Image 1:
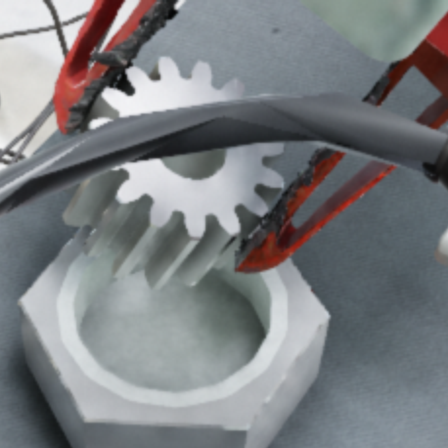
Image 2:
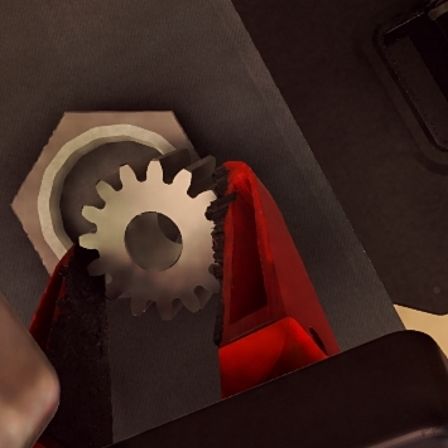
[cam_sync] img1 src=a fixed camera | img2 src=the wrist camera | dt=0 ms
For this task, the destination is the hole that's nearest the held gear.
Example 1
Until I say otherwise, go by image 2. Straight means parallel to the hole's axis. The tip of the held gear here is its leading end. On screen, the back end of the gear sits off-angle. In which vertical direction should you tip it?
Up
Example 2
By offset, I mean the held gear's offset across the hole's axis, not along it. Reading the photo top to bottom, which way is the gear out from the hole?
Toward the bottom
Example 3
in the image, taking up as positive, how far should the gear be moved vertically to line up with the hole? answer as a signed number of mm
+4.6 mm
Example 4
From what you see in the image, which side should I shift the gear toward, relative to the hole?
The left
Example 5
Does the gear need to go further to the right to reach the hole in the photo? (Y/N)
N
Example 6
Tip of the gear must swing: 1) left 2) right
1
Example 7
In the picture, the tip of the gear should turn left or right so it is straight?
left
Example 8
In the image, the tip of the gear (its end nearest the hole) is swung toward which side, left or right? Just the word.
right
